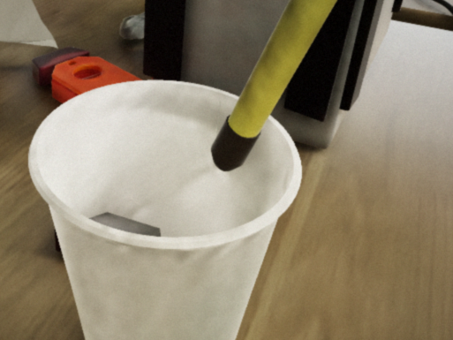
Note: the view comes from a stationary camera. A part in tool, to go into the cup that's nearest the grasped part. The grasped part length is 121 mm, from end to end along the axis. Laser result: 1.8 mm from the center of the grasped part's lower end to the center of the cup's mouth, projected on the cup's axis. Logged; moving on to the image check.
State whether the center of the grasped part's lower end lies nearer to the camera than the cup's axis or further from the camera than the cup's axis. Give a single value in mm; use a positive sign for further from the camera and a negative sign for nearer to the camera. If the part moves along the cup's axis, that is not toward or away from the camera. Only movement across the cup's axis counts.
-8

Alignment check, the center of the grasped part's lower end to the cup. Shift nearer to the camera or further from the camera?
Further
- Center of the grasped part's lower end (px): (224, 161)
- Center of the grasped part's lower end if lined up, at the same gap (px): (164, 143)
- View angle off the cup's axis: 58 deg

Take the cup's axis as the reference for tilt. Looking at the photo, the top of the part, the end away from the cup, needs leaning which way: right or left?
left
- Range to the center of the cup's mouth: 19.6 cm
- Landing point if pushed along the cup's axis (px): (223, 166)
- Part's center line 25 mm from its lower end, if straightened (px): (233, 87)
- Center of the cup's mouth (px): (164, 148)
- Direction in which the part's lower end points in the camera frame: [-0.36, 0.71, 0.61]
